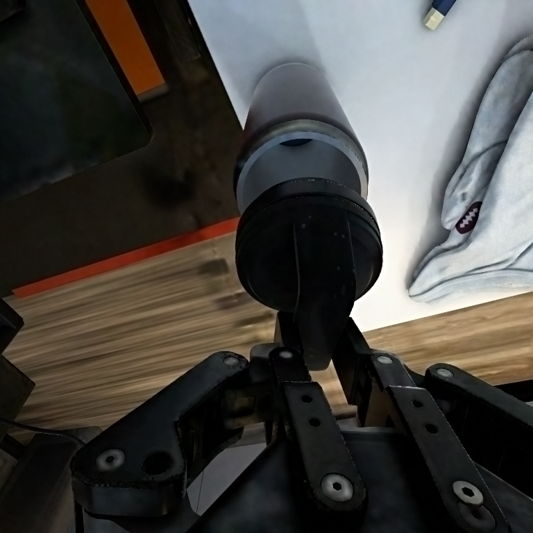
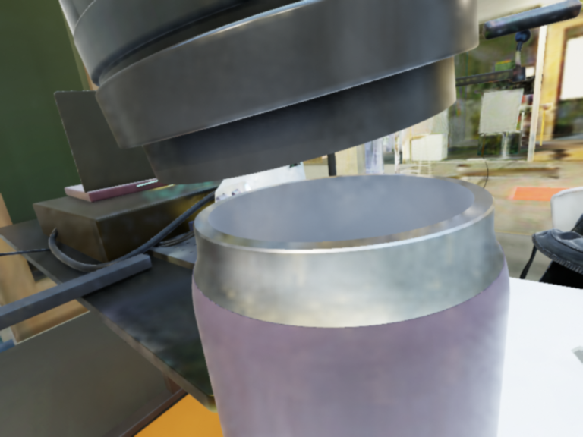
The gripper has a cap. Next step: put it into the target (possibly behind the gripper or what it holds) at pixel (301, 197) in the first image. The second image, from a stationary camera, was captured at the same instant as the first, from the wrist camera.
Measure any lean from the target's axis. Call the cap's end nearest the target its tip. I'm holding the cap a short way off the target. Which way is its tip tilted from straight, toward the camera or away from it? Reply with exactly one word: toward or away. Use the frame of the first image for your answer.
toward
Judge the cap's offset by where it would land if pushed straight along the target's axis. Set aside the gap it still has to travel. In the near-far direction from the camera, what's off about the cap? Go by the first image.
It's too far from the camera.
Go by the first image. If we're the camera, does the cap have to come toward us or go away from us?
toward us
